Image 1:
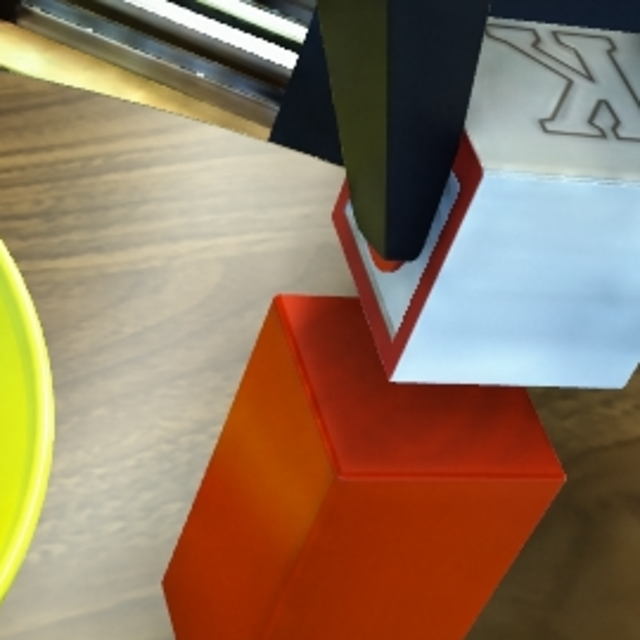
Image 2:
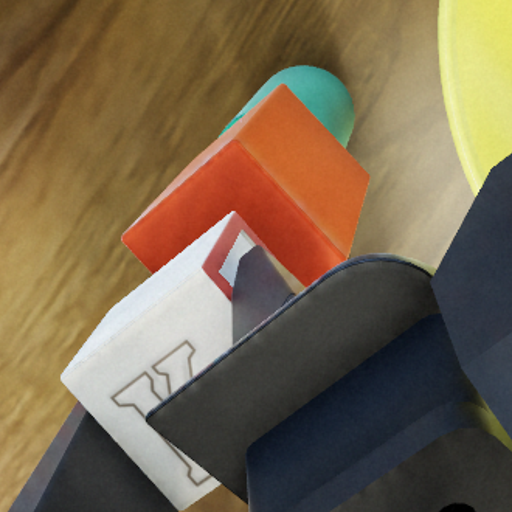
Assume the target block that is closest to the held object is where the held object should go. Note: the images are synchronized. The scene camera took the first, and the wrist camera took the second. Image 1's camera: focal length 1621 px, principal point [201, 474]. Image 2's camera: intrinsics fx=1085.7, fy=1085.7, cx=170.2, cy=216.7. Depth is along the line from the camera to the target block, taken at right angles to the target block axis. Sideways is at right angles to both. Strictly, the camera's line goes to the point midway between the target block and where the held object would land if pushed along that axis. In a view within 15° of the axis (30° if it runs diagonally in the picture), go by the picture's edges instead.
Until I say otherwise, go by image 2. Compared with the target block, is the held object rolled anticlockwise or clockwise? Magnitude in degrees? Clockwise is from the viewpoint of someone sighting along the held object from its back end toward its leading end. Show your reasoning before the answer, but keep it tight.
Across its leading end, its midline runs from [170, 259] to [276, 381]
Matched to the target block, that would run from [169, 261] to [278, 380]
So it's rolled about 1° clockwise
Final answer: 1° clockwise

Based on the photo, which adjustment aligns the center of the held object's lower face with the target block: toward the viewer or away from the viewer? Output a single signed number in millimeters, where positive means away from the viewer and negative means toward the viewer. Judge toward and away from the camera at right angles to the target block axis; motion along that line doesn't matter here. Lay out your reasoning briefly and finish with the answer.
Image 2: leading end at [224, 320], target block at [229, 251]
Image 1: leading end at [472, 302], target block at [420, 381]
Let g be the gap along the axis, d the offset away from image 2's camera, and s the offset to the right in image 2
s ≈ 5.4 mm
In image 2 it looks 10.8 mm out along the axis: 0.36 g + 0.93 d - 0.04 s = 10.8
In image 1 it looks 11.3 mm out along the axis: 0.75 g + 0.54 d + 0.38 s = 11.3
Solving: g = 5.3 mm, d = 9.8 mm
Final answer: -9.8

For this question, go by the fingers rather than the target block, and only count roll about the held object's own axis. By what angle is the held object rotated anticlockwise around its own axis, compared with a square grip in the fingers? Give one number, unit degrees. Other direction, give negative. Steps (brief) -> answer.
Across its leading end, its midline runs from [170, 259] to [276, 381]
Square in the fingers, that would run from [169, 260] to [277, 380]
So it's rolled about 1° clockwise
Final answer: -1
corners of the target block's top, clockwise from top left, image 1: [274, 288], [492, 296], [572, 479], [337, 479]
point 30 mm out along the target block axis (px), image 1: [520, 187]
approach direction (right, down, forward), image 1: [-0.25, 0.63, 0.73]
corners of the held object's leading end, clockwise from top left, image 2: [110, 308], [234, 208], [342, 333], [214, 425]
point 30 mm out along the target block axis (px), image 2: [190, 311]
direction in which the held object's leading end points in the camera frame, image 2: [0.22, -0.28, 0.93]
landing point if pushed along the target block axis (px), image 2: [230, 310]
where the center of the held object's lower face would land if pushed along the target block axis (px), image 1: [456, 333]
